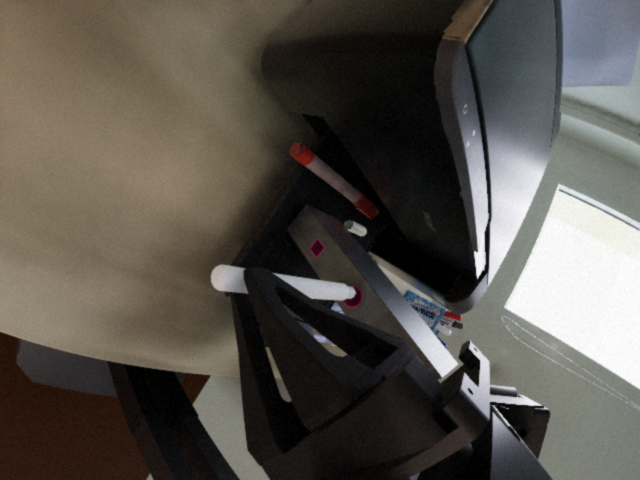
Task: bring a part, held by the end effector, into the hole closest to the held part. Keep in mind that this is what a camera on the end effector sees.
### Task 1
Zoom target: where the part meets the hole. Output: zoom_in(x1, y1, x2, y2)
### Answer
zoom_in(300, 250, 400, 350)
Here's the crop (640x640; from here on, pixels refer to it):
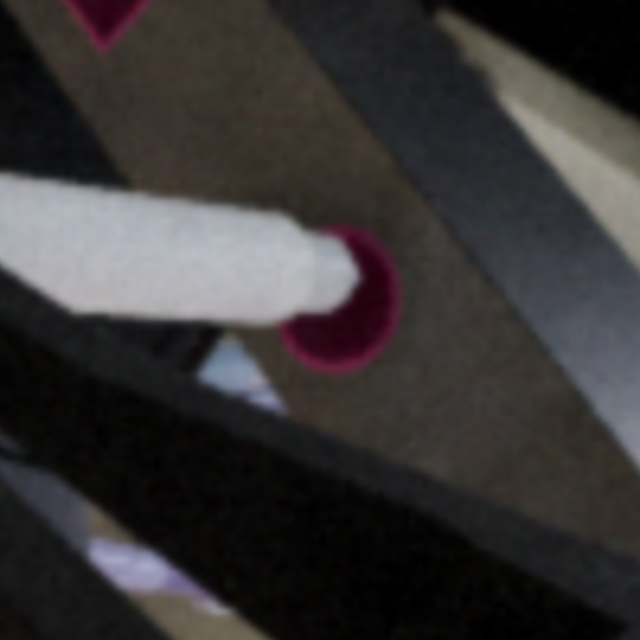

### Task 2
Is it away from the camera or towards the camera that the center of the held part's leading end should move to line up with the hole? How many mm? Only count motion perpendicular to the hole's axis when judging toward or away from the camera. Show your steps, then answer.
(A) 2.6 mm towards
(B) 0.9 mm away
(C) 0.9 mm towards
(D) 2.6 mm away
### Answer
Leading end at (353, 276), hole at (335, 298)
Gap along the axis ≈ 0.9 mm
Pushed straight in, it lands at (357, 276)
Its miss has a component of 19.5 px towards the camera
Scale that way ≈ 7.46 px/mm
Offset = 19.5 / 7.46 = 2.6 mm
=> D

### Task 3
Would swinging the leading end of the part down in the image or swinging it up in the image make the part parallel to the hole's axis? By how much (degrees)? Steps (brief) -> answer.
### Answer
Leading end at (353, 276)
50 mm back along its center line: (77, 249)
If it were straight, that would be at (76, 246)
The difference has a component of 3.0 px down in the image
At about 10.74 px/mm, that's 3.0 / 10.74 = 0.3 mm
Its back end leans asin(0.3 / 50) = 0° that way
=> 0 degrees

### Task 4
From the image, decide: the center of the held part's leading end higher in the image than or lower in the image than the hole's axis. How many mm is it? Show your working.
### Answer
Leading end at (353, 276), hole at (335, 298)
Gap along the axis ≈ 0.9 mm
Pushed straight in, it lands at (357, 276)
Its miss has a component of 24.0 px up in the image
Scale that way ≈ 8.71 px/mm
Offset = 24.0 / 8.71 = 2.8 mm
=> higher, 2.8 mm

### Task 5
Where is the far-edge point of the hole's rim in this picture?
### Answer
(281, 293)

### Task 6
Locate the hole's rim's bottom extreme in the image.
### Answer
(329, 363)

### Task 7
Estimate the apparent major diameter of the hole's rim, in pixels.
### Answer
130 px

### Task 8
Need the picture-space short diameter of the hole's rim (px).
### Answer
110 px

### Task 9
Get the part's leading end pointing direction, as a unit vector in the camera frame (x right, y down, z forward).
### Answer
[0.61, 0.19, 0.77]
